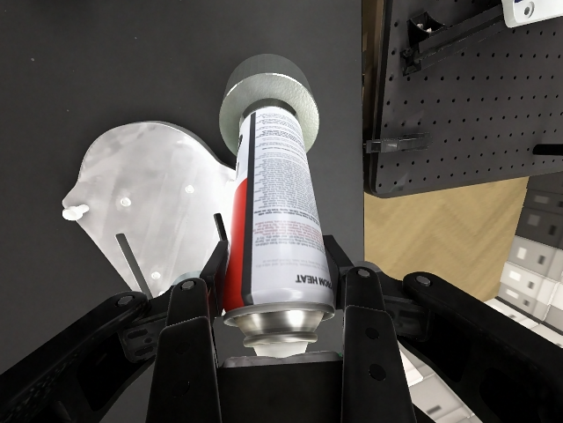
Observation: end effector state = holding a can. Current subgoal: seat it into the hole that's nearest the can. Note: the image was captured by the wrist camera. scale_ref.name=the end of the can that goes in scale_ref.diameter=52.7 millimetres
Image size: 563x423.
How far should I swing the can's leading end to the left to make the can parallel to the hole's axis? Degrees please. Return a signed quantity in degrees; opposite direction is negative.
0

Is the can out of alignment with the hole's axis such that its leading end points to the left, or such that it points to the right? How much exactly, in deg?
0°

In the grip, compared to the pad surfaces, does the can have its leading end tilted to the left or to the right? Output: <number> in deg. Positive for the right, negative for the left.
0

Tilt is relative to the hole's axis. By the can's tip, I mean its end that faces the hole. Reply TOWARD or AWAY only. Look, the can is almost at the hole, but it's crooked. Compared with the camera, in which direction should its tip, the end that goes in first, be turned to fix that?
AWAY

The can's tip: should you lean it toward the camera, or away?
away
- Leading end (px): (270, 135)
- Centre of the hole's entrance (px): (270, 130)
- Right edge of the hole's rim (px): (300, 128)
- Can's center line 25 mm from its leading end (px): (271, 154)
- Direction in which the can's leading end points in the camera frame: [-0.06, -0.82, 0.58]
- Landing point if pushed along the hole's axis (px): (270, 130)
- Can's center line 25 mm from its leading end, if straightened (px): (271, 153)
